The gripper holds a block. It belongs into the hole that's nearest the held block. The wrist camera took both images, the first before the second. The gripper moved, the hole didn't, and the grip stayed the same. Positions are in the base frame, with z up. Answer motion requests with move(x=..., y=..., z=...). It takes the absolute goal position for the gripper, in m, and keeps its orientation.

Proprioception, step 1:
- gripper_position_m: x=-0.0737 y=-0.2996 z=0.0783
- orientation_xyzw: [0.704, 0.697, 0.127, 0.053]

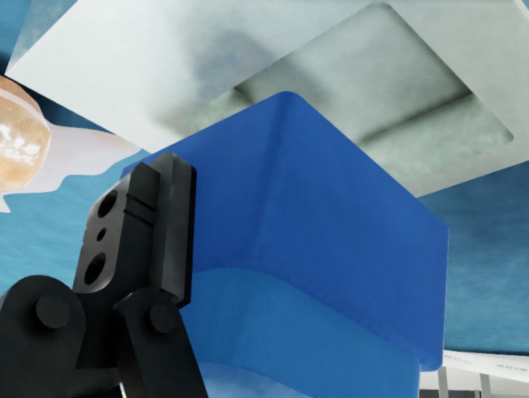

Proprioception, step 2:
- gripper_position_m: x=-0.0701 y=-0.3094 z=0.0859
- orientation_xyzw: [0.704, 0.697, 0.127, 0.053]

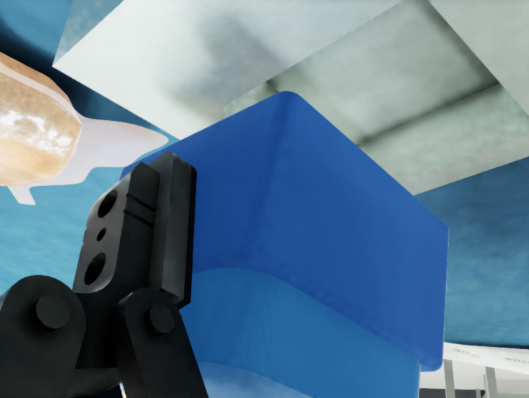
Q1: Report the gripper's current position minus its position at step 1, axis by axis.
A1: x=0.0036 y=-0.0098 z=0.0076
